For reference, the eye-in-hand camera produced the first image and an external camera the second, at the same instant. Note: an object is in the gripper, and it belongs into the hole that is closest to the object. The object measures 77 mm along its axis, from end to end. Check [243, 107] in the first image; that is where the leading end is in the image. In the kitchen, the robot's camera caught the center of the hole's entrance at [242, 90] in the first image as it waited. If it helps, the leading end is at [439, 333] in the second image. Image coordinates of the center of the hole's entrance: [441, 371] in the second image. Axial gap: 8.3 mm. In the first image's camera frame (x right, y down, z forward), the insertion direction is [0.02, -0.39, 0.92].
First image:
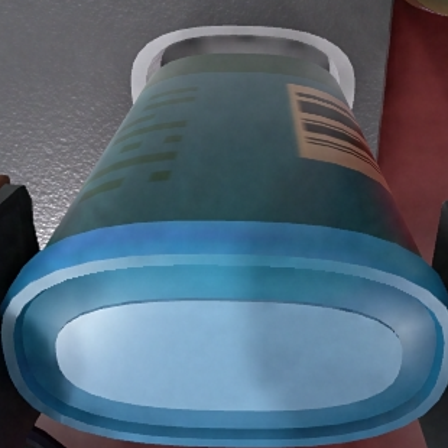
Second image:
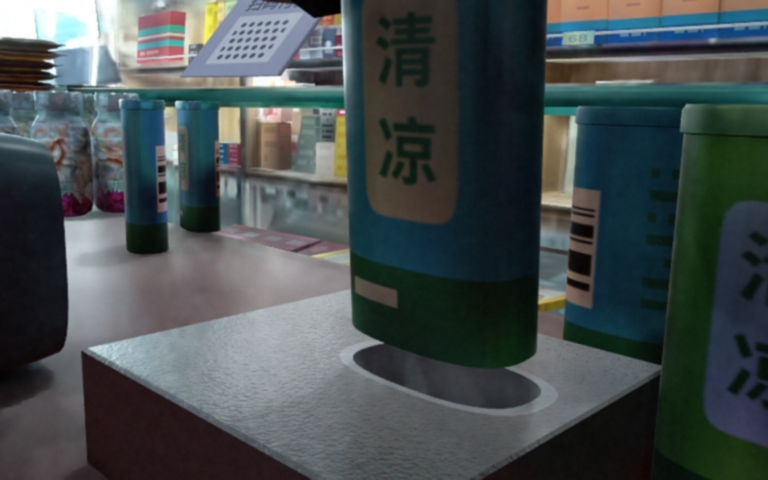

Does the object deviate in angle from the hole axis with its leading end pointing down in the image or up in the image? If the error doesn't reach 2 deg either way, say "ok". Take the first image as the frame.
up
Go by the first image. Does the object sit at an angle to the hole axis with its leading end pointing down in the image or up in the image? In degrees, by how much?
4.4 deg up
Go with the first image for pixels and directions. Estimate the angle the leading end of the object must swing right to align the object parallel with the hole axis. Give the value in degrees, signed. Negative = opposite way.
+0.6
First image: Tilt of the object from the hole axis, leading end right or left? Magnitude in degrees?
0.6 deg left
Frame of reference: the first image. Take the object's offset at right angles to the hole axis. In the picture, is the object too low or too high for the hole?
It's too low in the picture.
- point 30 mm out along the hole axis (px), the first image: [237, 124]
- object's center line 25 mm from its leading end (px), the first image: [241, 151]
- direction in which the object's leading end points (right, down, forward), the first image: [0.00, -0.46, 0.89]
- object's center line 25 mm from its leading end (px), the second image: [438, 204]
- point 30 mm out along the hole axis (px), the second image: [447, 219]
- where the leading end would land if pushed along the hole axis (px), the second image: [437, 374]
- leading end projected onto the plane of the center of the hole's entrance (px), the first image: [244, 99]
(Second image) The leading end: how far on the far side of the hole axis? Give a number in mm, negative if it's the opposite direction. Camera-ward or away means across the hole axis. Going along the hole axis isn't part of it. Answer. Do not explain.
-1.6
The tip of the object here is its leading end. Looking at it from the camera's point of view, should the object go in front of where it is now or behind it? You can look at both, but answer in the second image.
behind
